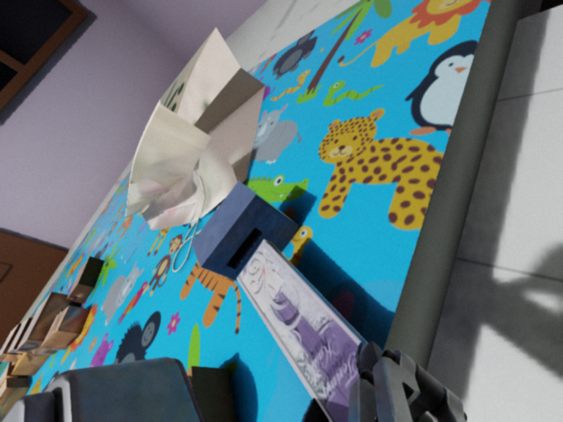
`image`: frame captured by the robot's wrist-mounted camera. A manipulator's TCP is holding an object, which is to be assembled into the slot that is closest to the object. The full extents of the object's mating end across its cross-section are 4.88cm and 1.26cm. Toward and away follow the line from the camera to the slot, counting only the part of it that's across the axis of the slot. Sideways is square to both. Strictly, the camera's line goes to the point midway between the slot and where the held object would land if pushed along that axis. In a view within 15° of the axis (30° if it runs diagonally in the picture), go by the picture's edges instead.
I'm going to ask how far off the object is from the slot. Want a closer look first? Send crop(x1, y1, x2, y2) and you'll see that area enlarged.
crop(200, 170, 420, 390)
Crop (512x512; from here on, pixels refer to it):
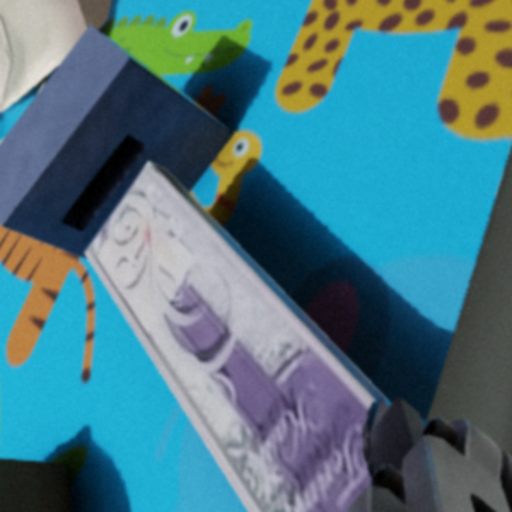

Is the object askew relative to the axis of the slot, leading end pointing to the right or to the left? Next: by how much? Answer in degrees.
Left, 2 degrees

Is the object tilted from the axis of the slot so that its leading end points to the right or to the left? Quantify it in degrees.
Left, 2 degrees

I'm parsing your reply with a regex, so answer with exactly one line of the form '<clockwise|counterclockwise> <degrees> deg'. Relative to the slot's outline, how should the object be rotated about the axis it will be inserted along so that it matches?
clockwise 3 deg

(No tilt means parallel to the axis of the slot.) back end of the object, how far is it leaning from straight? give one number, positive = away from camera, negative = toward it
+6°

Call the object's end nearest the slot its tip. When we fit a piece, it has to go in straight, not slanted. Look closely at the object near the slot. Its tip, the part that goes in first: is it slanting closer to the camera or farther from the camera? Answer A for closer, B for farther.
A

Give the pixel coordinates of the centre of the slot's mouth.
(104, 183)

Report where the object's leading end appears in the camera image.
(124, 209)

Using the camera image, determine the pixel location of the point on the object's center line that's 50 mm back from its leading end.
(187, 289)

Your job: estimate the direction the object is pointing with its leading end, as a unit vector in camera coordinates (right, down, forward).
[-0.55, -0.44, 0.71]

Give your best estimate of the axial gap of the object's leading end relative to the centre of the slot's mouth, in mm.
22.6 mm

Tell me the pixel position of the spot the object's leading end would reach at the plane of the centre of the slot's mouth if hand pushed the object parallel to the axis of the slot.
(105, 182)
